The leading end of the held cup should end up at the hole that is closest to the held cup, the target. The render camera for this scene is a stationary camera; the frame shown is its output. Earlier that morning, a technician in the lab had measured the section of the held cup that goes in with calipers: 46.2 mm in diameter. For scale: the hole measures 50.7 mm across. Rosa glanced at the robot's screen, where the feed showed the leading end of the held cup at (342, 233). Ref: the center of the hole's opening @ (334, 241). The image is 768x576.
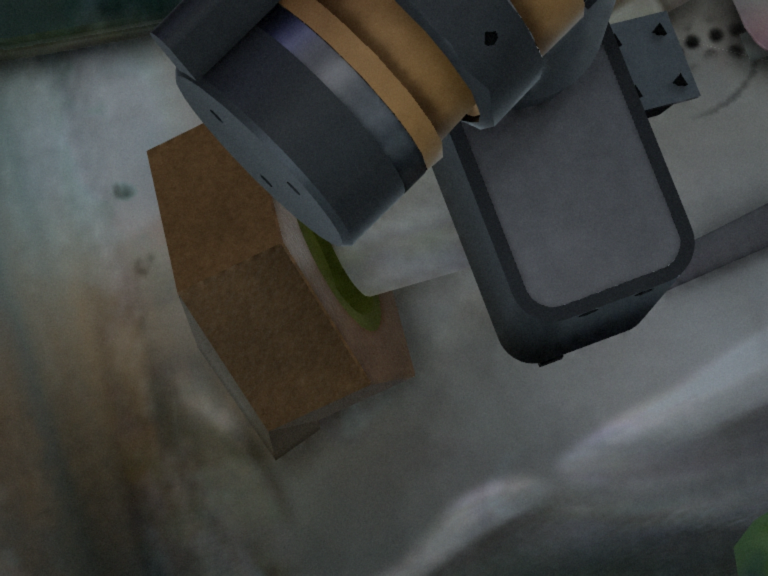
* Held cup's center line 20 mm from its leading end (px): (399, 209)
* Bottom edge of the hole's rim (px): (368, 314)
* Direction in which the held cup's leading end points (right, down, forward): [-0.90, 0.38, 0.21]
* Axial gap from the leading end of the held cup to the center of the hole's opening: 2.9 mm
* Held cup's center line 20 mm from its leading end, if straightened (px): (398, 206)
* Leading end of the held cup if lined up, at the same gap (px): (342, 238)
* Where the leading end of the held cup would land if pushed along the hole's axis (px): (334, 237)
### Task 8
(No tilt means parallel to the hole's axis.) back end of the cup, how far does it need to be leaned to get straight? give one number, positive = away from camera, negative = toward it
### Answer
-2°
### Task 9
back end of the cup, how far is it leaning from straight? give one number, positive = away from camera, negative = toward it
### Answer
+2°
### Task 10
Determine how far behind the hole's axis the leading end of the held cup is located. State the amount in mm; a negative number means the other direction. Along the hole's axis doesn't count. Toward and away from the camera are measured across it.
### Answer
2.8
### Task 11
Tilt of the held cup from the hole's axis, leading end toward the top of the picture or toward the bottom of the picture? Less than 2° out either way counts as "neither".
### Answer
Up
